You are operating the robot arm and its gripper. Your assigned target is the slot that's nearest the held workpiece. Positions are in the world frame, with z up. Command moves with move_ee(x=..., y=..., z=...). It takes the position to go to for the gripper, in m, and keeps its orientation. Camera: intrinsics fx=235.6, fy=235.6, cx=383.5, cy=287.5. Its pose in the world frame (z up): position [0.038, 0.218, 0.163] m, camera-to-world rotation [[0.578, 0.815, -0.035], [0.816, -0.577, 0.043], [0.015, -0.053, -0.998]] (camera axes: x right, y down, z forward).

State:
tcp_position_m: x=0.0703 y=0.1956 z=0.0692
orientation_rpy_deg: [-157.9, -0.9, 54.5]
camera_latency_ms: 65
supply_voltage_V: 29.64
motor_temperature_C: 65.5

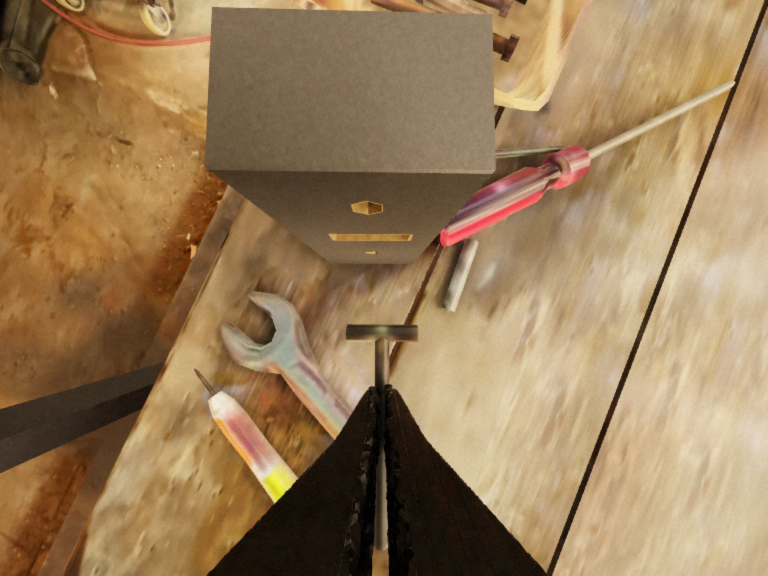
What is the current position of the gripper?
x=0.0703 y=0.1956 z=0.0692
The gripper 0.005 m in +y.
move_ee(x=0.0703, y=0.2006, z=0.0692)
